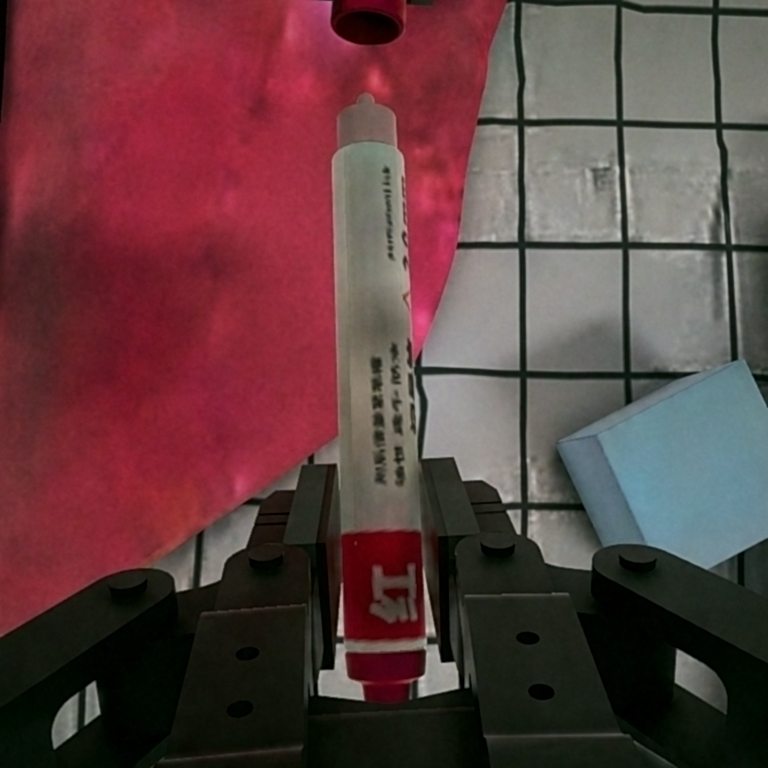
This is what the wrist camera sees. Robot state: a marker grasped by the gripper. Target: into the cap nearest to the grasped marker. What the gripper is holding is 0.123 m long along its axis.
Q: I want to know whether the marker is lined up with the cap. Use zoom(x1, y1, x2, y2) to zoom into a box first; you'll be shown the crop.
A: zoom(140, 0, 530, 390)
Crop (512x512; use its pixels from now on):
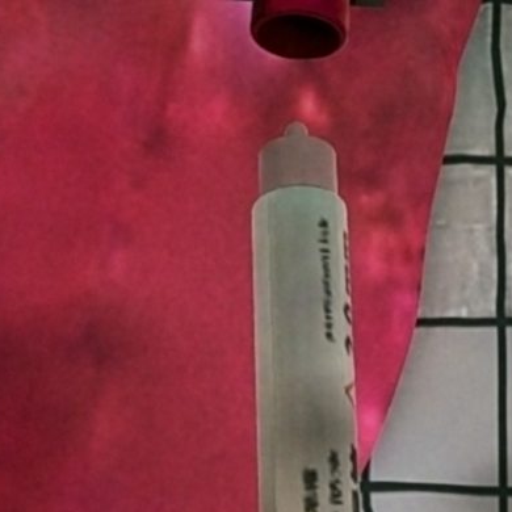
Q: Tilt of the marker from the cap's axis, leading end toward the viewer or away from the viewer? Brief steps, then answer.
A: If it were straight, the marker would be seen about 65° from end-on
It's seen about 57° from end-on
Its back end leans 65 - 57 = 8° toward the viewer, so its leading end points away from the viewer
=> away
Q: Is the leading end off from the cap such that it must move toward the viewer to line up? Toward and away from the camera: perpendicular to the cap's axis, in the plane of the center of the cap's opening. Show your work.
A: Leading end at (295, 123), cap at (298, 37)
Gap along the axis ≈ 16.0 mm
Pushed straight in, it lands at (301, 30)
Its miss has a component of 7.4 px toward the viewer
Scale that way ≈ 3.18 px/mm
Offset = 7.4 / 3.18 = 2.3 mm
=> no
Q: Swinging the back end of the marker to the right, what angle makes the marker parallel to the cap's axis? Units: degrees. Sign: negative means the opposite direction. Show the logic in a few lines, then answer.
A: Leading end at (295, 123)
50 mm back along its center line: (306, 415)
If it were straight, that would be at (279, 426)
The difference has a component of 25.8 px to the right
At about 6.43 px/mm, that's 25.8 / 6.43 = 4.0 mm
Its back end leans asin(4.0 / 50) = 5° that way, so its leading end points to the left
=> -5
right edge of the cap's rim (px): (340, 40)
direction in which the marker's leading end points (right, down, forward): [-0.04, -0.97, 0.23]
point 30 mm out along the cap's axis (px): (289, 211)
